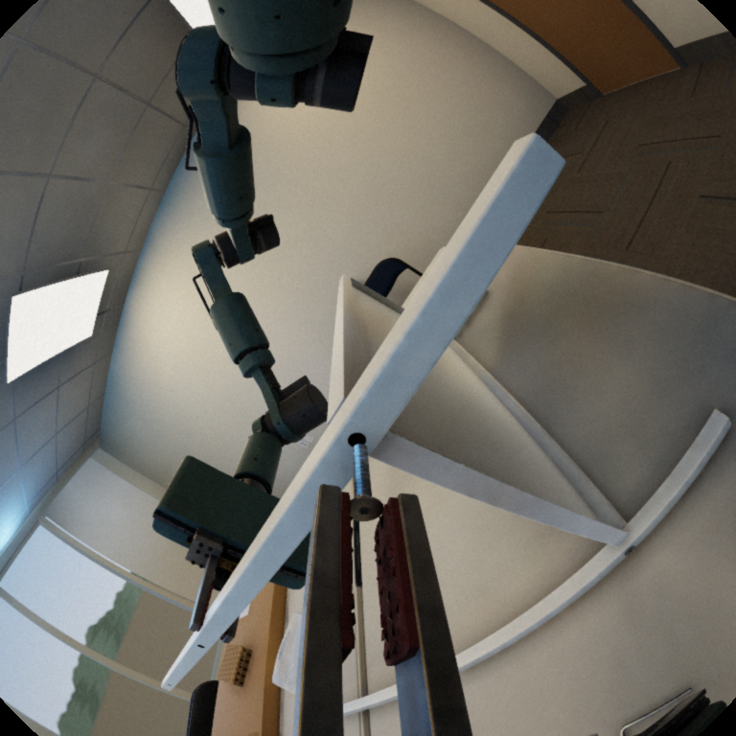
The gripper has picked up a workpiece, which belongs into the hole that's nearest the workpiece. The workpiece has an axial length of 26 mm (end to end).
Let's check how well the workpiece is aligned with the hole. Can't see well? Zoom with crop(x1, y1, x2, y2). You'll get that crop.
crop(270, 370, 430, 530)
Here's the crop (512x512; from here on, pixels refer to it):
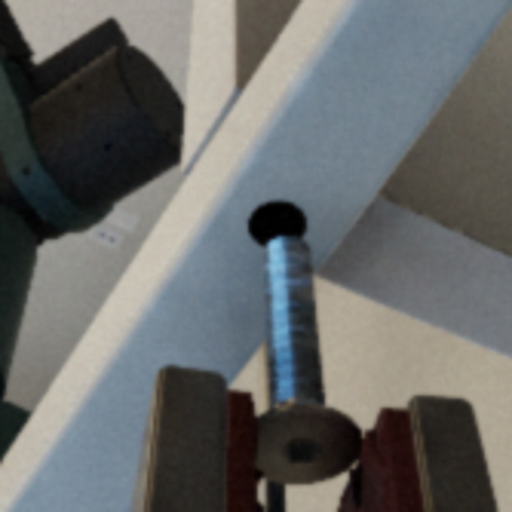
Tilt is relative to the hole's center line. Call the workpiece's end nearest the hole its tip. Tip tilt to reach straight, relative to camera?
6° away from the camera.
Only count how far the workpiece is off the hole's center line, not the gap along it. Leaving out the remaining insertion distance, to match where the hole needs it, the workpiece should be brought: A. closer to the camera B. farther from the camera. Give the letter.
B
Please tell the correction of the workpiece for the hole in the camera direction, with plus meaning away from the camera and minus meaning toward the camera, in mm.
+3 mm
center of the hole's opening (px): (277, 225)
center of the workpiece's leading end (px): (286, 250)
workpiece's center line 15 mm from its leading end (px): (294, 358)
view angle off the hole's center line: 33°
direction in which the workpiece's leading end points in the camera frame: [-0.06, -0.46, 0.89]
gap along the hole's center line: 9 mm
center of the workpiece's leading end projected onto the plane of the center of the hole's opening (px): (282, 204)
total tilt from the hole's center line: 6°
